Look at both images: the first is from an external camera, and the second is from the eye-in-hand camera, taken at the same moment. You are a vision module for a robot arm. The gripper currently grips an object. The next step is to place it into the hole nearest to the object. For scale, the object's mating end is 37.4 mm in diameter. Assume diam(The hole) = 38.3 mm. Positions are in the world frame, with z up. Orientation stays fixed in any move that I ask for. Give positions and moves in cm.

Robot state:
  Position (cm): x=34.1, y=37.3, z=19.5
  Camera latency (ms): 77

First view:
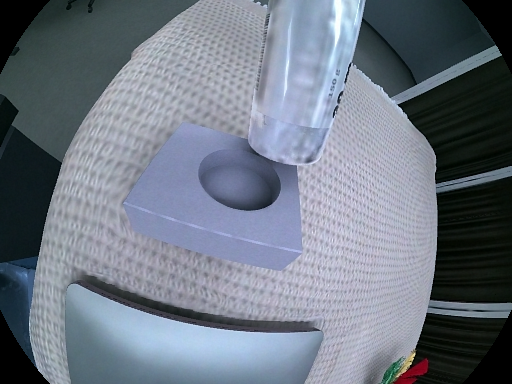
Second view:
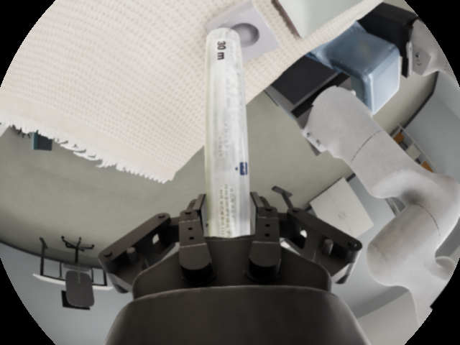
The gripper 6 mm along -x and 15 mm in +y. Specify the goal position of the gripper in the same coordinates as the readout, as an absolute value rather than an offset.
x=33.5, y=38.8, z=19.5

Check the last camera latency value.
77 ms
